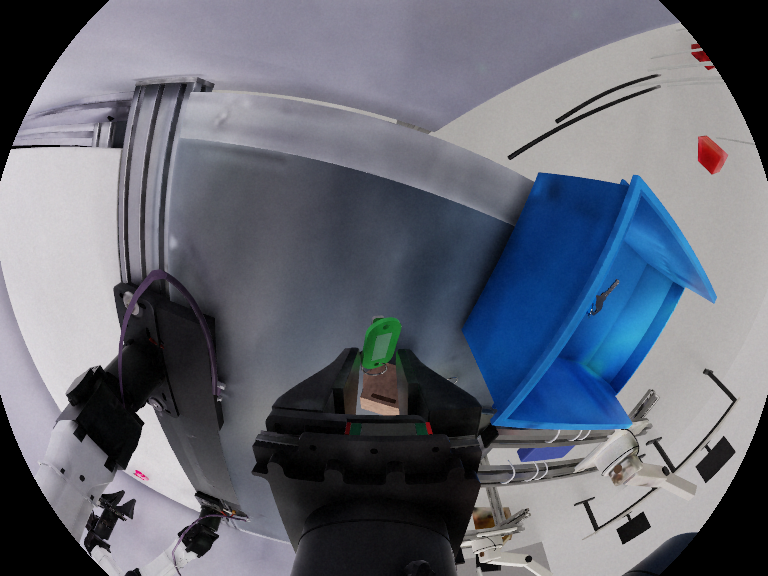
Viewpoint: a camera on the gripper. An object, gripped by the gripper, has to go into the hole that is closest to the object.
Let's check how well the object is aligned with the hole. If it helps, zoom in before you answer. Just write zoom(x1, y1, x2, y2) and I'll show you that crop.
zoom(320, 300, 450, 430)
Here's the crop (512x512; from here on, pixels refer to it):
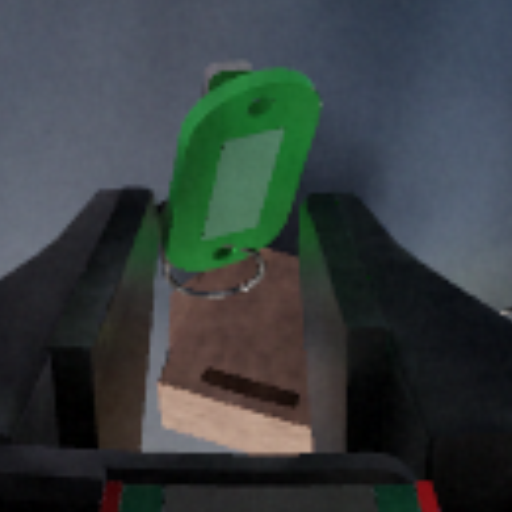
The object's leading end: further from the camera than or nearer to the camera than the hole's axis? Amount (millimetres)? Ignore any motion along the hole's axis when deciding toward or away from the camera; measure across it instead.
Further, 4.5 mm
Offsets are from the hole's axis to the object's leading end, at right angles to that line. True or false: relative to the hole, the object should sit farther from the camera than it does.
False
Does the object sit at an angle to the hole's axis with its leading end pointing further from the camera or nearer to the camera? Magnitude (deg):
Nearer, 1.4°
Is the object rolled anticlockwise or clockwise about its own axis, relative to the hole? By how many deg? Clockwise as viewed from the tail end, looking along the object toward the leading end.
Anticlockwise, 22.3°
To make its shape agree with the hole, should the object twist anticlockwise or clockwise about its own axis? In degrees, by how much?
Clockwise, 22.3°
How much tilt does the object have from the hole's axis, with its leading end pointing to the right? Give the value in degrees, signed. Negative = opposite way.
-7.3
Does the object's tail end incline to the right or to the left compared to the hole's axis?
Right
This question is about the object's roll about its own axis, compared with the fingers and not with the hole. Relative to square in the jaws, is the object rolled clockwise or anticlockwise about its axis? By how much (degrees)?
Anticlockwise, 4.1°
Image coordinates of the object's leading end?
(208, 296)
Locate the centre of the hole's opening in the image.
(250, 388)
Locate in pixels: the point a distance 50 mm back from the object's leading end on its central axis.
(246, 126)
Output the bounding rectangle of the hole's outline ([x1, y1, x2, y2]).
[202, 367, 298, 407]
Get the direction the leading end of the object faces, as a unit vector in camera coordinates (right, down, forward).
[-0.14, 0.74, 0.65]
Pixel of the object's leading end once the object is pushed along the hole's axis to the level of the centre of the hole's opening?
(211, 369)
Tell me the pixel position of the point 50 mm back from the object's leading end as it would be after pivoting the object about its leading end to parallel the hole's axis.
(202, 131)
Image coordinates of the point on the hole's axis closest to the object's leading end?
(252, 318)
